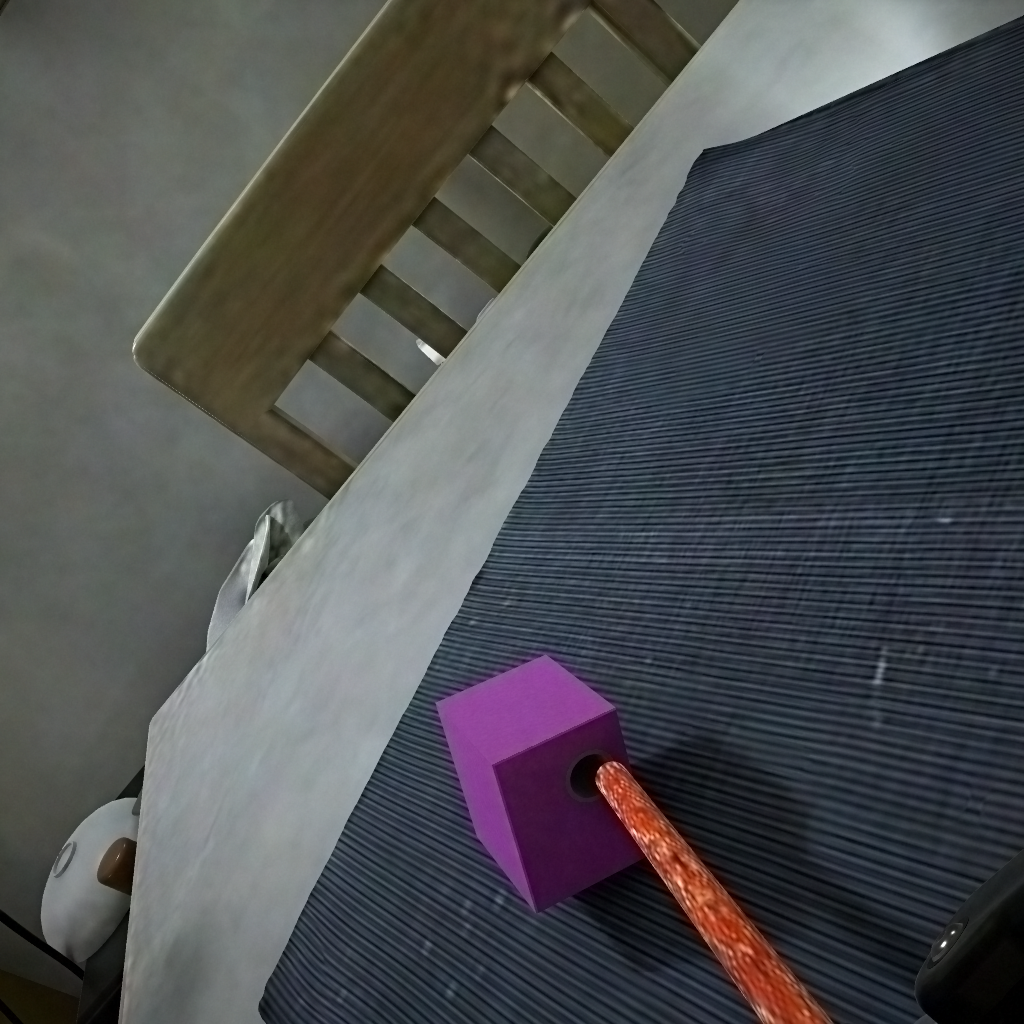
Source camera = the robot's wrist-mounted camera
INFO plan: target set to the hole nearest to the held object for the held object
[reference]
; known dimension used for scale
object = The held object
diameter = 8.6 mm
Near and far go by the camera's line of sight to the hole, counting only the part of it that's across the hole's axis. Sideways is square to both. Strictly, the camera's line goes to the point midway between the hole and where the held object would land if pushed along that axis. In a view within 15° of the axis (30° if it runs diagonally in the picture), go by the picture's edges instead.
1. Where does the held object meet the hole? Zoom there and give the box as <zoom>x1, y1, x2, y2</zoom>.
<zoom>520, 700, 680, 860</zoom>
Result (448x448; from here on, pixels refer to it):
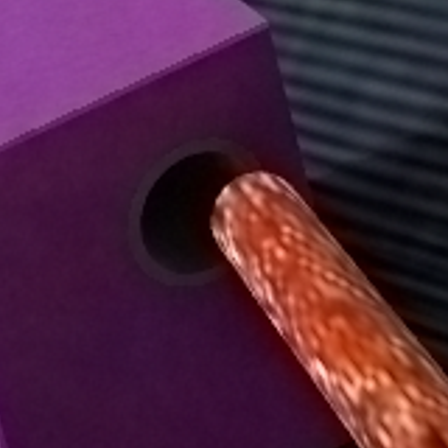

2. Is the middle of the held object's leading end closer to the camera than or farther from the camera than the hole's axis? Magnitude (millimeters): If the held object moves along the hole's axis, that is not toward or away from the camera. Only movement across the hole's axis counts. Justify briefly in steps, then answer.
Leading end at (255, 216), hole at (199, 212)
Gap along the axis ≈ 10.7 mm
Pushed straight in, it lands at (202, 168)
Its miss has a component of 26.2 px closer to the camera
Scale that way ≈ 8.57 px/mm
Offset = 26.2 / 8.57 = 3.1 mm
Final answer: 3.1 mm closer

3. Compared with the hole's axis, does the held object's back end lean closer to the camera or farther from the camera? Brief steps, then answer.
Leading end at (255, 216)
30 mm back along its center line: (346, 336)
If it were straight, that would be at (426, 368)
The difference has a component of 72.8 px closer to the camera
At about 9.47 px/mm, that's 72.8 / 9.47 = 7.7 mm
Its back end leans asin(7.7 / 30) = 15° that way, so its leading end points farther from the camera
Final answer: Closer

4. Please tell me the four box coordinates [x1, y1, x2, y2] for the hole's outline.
[140, 151, 256, 274]

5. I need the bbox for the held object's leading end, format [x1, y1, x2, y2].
[209, 170, 300, 261]

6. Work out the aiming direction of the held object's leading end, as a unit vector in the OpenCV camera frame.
[-0.16, -0.09, 0.98]

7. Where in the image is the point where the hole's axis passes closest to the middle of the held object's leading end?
(252, 261)
